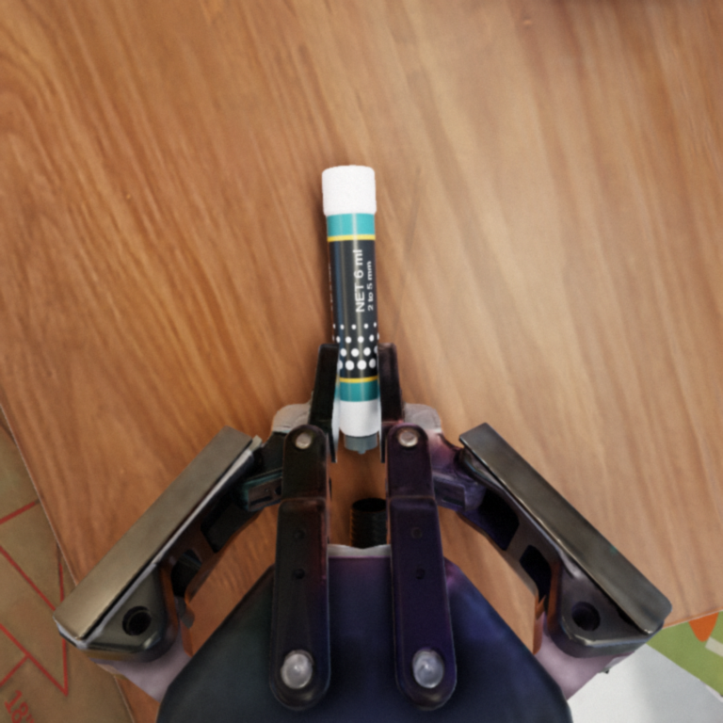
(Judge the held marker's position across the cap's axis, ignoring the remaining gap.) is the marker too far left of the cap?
yes
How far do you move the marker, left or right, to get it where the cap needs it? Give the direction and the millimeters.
2 mm right
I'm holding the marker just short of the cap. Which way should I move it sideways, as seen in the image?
Right.
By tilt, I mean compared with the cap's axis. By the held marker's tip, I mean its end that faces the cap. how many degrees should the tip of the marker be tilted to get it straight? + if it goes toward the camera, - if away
+6°
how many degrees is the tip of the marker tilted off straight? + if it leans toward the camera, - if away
-6°
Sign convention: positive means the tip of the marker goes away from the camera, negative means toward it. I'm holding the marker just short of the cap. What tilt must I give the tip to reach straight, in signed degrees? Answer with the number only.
-6
